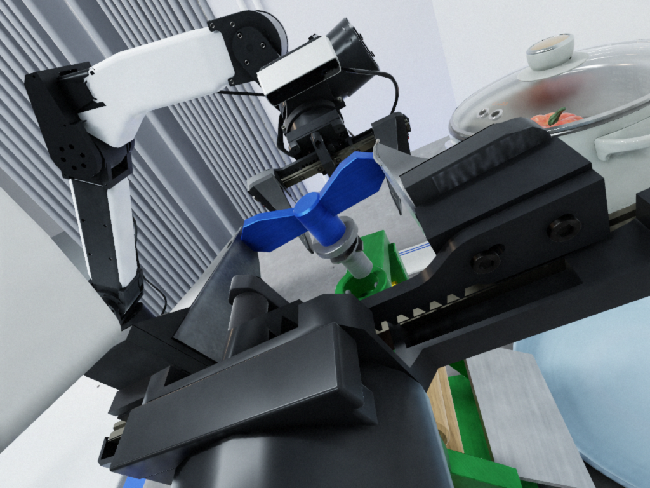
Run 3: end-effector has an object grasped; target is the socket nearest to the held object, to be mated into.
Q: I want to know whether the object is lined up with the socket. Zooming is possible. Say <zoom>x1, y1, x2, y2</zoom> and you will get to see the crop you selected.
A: <zoom>300, 190, 440, 330</zoom>
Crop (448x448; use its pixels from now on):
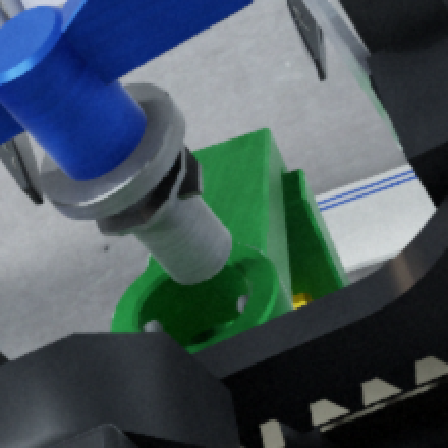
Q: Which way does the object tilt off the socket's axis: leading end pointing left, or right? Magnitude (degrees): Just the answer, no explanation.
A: right, 11°
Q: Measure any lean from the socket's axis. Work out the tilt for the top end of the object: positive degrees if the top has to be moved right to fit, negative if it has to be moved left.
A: +11°
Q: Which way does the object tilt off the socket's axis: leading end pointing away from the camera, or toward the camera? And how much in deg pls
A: away, 5°
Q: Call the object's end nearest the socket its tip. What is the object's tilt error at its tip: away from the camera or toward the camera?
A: The tip is off by 5° away from the camera.
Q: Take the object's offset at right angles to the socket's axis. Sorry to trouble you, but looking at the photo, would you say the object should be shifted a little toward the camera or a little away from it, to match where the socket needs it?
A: toward
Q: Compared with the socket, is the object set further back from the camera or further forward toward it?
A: Further back
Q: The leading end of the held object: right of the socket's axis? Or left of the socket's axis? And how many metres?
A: right, 0.0052 m
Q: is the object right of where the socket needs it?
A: yes
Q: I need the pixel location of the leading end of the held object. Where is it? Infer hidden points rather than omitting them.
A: (204, 259)
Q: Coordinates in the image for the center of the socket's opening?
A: (190, 301)
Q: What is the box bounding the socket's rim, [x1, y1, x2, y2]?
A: [135, 259, 247, 346]
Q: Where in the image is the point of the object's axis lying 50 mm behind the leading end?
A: (26, 51)
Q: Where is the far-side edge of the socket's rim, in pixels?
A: (174, 268)
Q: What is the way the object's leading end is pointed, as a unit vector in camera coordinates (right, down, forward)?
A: [0.56, 0.62, 0.55]
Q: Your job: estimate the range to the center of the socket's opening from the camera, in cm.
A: 18.4 cm
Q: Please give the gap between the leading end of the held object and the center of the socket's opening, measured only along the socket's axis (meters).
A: 0.0055 m
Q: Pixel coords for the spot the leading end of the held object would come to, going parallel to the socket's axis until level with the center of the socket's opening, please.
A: (216, 283)
